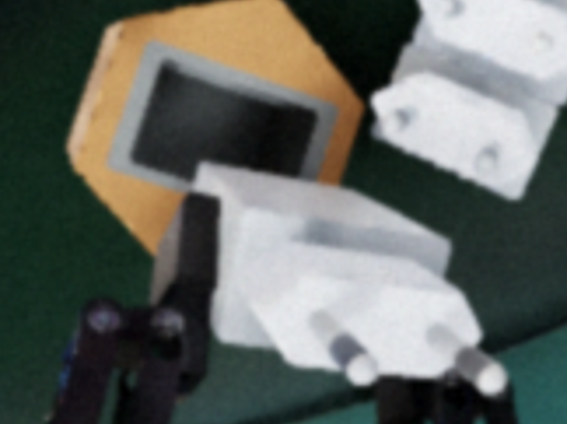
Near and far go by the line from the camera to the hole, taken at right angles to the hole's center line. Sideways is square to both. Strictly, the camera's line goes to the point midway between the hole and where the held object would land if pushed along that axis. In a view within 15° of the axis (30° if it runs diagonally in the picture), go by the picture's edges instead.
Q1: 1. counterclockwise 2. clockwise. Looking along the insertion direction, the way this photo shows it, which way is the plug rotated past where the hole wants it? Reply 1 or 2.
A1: 1

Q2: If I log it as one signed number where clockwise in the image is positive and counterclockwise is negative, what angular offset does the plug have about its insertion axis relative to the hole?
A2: -7°

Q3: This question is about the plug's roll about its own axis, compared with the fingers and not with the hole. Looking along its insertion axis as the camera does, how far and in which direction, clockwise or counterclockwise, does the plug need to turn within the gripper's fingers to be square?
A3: It needs to turn 4° clockwise in the fingers.

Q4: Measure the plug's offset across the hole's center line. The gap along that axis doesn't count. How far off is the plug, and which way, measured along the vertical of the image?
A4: 12.9 mm toward the bottom

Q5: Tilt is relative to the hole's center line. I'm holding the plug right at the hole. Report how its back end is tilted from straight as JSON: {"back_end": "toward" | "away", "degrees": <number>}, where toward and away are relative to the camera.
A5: {"back_end": "toward", "degrees": 2}

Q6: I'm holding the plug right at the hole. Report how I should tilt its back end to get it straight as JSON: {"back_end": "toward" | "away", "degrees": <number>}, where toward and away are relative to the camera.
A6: {"back_end": "away", "degrees": 2}

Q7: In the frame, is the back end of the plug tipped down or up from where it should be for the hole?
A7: down

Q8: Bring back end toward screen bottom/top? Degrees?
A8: Toward screen top, 3°

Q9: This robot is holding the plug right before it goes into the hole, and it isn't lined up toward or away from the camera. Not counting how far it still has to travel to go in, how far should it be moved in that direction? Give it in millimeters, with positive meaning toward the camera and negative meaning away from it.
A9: +17.0 mm
